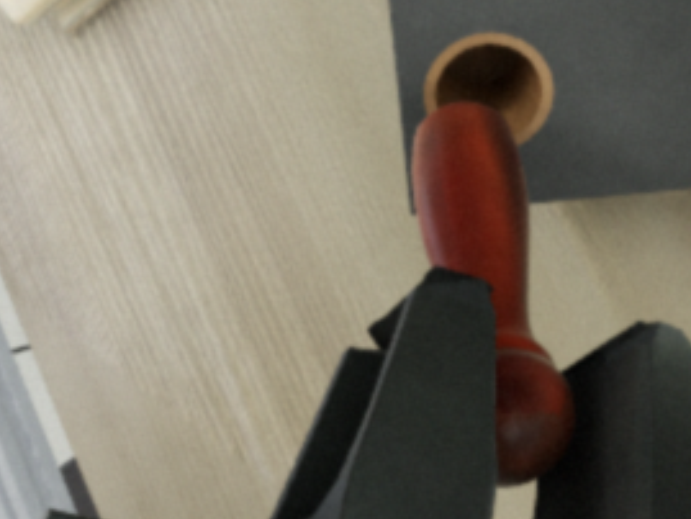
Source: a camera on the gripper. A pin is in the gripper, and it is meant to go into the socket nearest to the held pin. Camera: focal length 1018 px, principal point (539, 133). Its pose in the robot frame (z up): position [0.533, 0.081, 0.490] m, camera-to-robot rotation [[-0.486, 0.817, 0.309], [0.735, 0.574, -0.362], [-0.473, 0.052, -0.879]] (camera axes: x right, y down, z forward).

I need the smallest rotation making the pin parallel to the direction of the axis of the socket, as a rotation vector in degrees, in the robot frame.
[5, -6, 5]

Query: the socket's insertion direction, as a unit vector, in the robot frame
[0.00, -0.66, -0.75]

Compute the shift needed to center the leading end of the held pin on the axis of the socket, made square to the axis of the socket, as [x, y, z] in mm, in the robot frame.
[-3.8, 3.9, -3.4]

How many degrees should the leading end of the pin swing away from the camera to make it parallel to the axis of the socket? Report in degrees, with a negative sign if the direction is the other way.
+9

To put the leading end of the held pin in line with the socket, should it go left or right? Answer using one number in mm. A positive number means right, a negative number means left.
+6.4

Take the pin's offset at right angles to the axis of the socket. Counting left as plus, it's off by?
6.4 mm

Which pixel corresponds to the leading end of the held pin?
(463, 141)

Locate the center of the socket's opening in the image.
(489, 94)

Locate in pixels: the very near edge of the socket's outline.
(480, 44)

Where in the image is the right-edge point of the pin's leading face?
(512, 132)

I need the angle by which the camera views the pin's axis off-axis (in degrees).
34°

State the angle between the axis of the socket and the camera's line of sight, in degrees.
23°

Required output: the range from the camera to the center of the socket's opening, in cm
20.2 cm

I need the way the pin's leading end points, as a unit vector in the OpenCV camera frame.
[-0.14, -0.55, 0.82]

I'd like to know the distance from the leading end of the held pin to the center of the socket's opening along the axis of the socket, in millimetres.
19.4 mm

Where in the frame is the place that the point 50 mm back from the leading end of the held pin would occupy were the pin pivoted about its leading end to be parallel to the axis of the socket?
(485, 297)

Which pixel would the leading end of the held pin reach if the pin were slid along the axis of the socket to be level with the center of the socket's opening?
(457, 99)
